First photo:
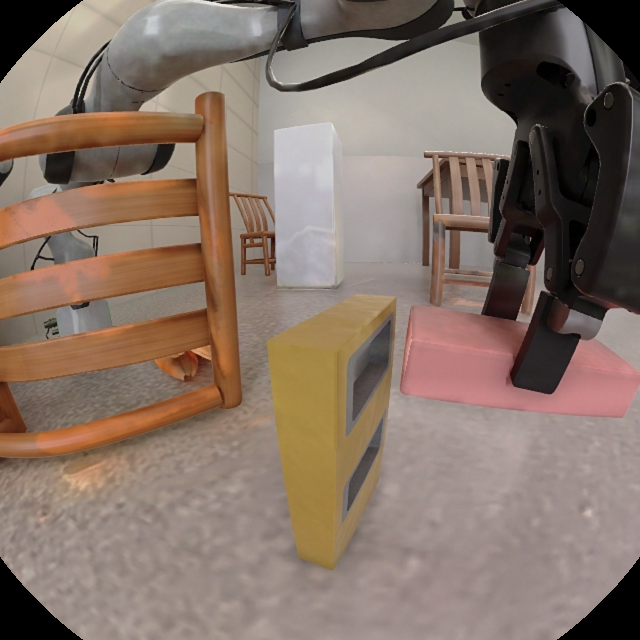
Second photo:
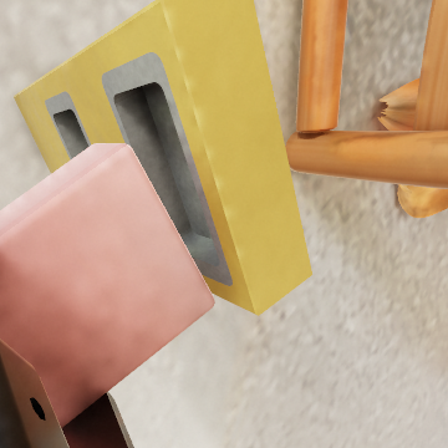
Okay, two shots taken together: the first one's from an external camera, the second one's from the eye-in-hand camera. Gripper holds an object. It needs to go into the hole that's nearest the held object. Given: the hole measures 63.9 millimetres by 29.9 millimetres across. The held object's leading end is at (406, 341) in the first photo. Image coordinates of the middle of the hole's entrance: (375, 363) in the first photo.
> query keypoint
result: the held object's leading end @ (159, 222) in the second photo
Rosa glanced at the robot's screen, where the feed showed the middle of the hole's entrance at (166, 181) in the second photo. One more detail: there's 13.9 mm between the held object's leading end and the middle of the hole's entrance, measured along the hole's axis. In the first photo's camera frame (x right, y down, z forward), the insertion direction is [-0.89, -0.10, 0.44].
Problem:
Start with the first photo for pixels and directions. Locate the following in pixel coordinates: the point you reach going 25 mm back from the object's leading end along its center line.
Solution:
(455, 349)
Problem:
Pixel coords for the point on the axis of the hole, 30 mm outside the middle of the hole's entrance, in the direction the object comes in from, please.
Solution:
(434, 372)
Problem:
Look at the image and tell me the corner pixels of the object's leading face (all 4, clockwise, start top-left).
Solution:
(411, 303), (409, 339), (398, 394), (404, 343)
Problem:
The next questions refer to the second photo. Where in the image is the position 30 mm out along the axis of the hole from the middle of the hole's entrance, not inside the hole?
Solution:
(94, 224)
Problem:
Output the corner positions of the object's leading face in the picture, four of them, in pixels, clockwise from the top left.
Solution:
(97, 140), (130, 140), (220, 304), (178, 277)
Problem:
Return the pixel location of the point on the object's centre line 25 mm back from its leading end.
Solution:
(95, 270)
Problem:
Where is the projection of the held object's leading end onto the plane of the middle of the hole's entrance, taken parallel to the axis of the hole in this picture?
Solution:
(192, 201)
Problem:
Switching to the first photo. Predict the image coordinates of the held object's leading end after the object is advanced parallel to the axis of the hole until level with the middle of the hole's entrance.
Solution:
(379, 338)
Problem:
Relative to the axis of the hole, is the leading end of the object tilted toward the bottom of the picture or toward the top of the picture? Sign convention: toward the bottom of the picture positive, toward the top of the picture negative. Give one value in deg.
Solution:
-2
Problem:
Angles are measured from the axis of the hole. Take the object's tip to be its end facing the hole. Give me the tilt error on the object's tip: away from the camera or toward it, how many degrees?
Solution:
Toward the camera, 9°
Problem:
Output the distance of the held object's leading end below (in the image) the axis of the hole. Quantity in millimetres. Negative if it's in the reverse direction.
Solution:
-13.0
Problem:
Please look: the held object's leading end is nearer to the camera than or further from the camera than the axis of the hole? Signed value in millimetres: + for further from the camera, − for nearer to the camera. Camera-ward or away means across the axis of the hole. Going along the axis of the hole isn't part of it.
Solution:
1.4
